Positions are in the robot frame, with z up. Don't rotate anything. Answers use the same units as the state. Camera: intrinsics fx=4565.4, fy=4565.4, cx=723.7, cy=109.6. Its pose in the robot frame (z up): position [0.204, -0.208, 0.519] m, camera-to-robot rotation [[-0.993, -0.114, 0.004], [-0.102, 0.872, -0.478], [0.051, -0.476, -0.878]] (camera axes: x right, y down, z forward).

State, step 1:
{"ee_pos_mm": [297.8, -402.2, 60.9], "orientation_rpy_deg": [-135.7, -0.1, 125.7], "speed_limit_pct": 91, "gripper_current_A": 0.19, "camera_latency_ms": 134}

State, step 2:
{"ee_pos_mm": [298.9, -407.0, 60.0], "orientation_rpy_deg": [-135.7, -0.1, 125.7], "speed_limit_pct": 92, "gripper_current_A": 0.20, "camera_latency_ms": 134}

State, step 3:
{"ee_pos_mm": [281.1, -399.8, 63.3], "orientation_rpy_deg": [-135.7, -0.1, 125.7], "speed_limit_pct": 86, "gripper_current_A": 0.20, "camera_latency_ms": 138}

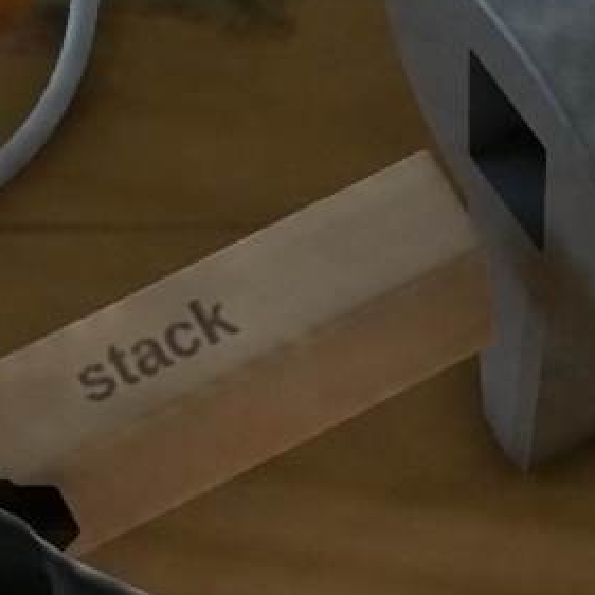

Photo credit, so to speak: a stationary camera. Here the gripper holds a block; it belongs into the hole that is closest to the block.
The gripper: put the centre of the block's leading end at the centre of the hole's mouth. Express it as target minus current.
[-4.0, -6.0, 12.0]
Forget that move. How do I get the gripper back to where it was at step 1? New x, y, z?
[297.8, -402.2, 60.9]
